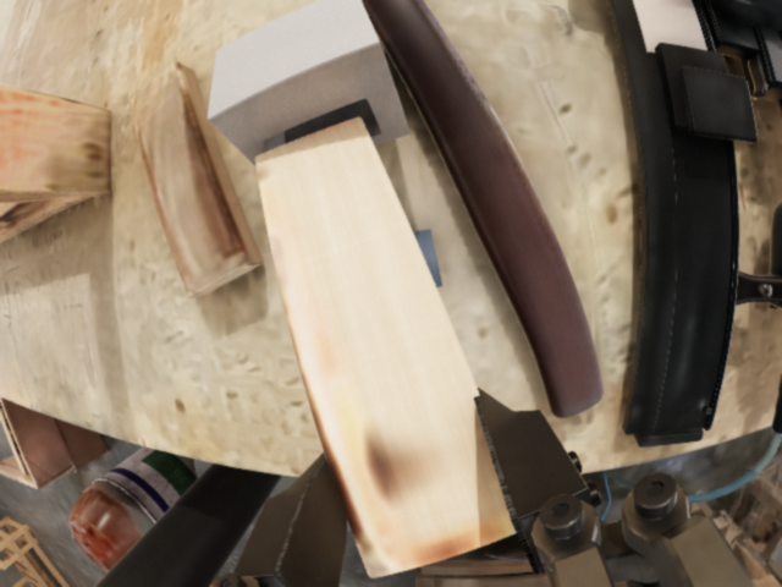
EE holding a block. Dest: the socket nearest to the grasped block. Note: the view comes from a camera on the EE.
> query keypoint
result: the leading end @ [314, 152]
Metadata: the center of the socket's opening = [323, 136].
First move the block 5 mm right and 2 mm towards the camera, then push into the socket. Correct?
No. Tilt the block's rear end 5° left and 4° away from the camera, pivoting on its leading end. Twist it 8° counterclockwise, as seen from its rear end. Then make that move, and guide it straight in.

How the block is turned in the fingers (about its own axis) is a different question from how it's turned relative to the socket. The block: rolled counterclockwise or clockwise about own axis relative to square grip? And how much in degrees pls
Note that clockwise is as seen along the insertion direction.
clockwise, 9°

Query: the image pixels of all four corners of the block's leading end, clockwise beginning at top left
[253, 156], [360, 114], [369, 151], [274, 187]

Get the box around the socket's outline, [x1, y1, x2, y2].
[262, 97, 382, 170]

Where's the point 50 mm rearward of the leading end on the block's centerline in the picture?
[343, 246]

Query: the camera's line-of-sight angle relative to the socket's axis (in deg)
46°

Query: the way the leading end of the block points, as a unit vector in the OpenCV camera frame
[-0.32, -0.88, 0.36]

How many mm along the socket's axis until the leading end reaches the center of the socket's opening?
7 mm

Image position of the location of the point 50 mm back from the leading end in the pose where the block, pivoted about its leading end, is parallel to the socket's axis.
[331, 253]

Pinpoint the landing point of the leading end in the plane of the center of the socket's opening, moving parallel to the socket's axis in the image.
[312, 141]

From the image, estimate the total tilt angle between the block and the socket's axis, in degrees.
7°
